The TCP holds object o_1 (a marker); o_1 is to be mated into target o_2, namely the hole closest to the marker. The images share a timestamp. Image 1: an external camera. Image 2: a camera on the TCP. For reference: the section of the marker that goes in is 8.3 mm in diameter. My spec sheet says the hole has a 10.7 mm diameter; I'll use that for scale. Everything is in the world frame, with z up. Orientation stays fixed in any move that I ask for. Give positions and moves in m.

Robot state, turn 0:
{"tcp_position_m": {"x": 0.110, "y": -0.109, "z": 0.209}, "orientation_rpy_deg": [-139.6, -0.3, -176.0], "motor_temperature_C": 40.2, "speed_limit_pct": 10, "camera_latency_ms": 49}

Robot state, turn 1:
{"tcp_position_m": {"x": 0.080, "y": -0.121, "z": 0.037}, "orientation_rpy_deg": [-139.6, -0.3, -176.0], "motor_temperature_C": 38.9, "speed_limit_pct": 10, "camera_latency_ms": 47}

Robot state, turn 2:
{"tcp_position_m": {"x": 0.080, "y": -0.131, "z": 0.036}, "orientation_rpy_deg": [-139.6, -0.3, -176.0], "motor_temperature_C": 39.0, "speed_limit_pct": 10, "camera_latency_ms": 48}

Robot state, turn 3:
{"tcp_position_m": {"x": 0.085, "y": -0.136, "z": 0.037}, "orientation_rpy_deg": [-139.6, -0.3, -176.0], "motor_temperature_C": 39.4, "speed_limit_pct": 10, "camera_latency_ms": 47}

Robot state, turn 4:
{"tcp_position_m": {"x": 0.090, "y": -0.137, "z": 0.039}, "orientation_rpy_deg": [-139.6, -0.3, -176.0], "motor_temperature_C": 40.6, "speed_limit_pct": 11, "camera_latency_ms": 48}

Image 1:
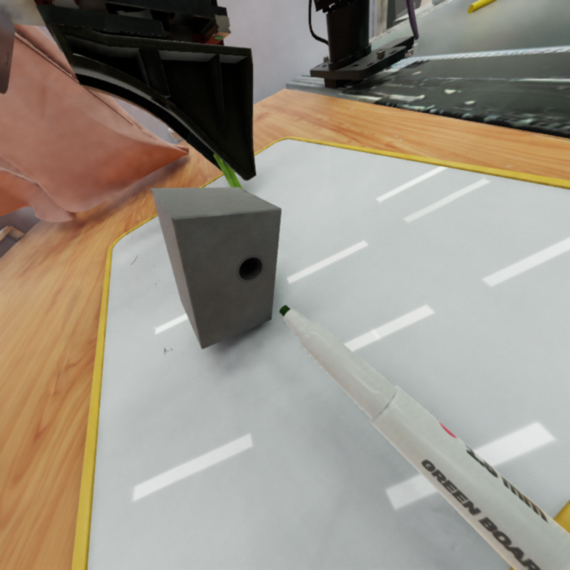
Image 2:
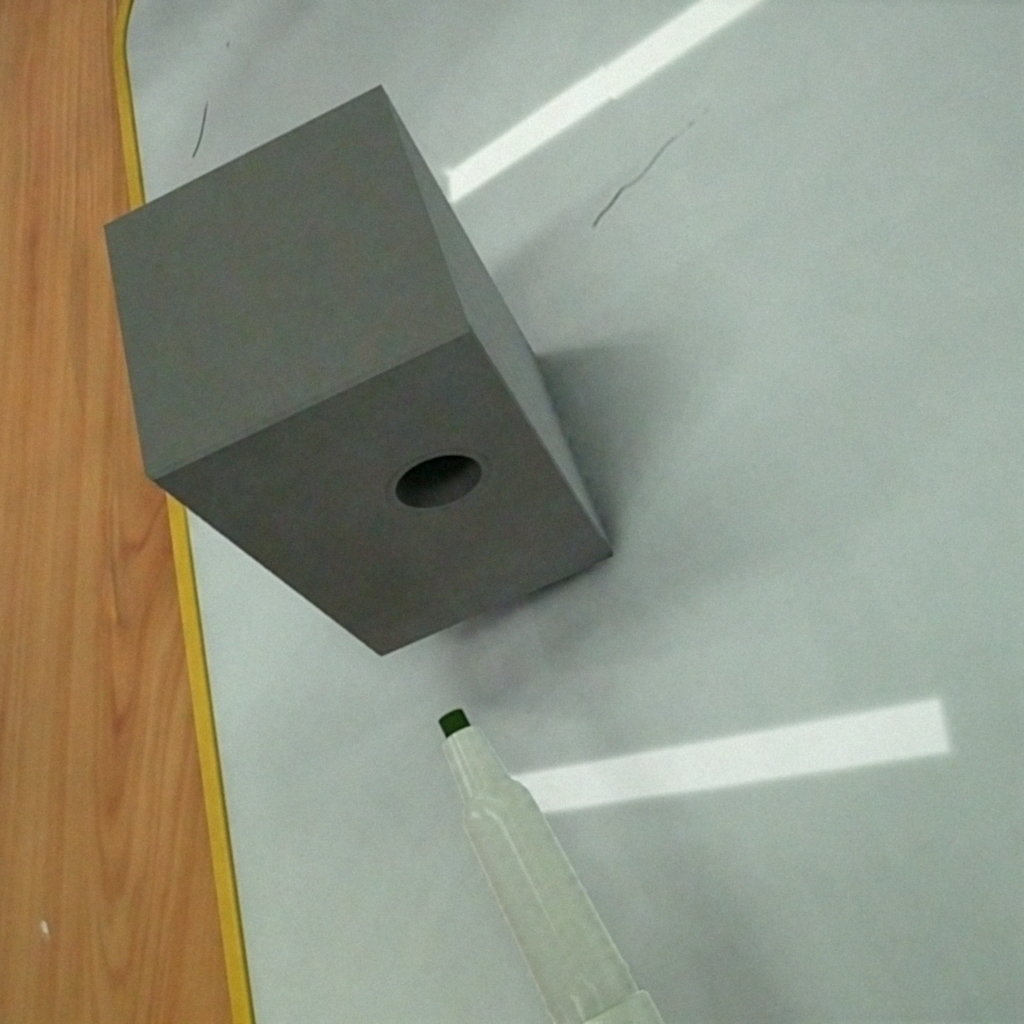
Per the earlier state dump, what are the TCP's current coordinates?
{"x": 0.090, "y": -0.137, "z": 0.039}

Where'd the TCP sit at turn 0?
{"x": 0.110, "y": -0.109, "z": 0.209}
